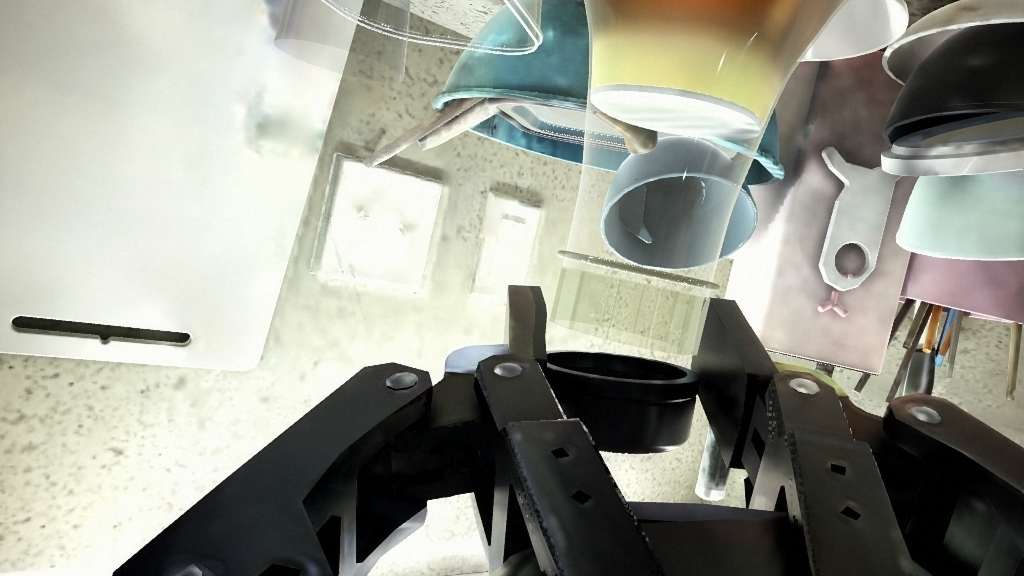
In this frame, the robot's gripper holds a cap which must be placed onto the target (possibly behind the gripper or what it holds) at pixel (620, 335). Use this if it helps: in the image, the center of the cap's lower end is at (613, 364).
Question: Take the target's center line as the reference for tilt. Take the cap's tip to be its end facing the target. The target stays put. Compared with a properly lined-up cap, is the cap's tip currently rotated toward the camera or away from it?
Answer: The tip is rotated 2° toward the camera.

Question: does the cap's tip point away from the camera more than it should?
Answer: no

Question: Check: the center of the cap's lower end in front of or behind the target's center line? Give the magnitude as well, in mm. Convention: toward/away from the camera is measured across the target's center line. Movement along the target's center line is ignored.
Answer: Hard to tell from this view: probably between 6.0 mm in front and 6.0 mm behind. A closer look or another angle would help.
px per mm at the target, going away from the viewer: 0.4
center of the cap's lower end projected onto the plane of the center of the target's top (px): (620, 336)
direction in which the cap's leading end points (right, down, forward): [0.10, -0.99, -0.06]
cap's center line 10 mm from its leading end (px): (609, 407)
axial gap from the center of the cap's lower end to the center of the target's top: 6.9 mm
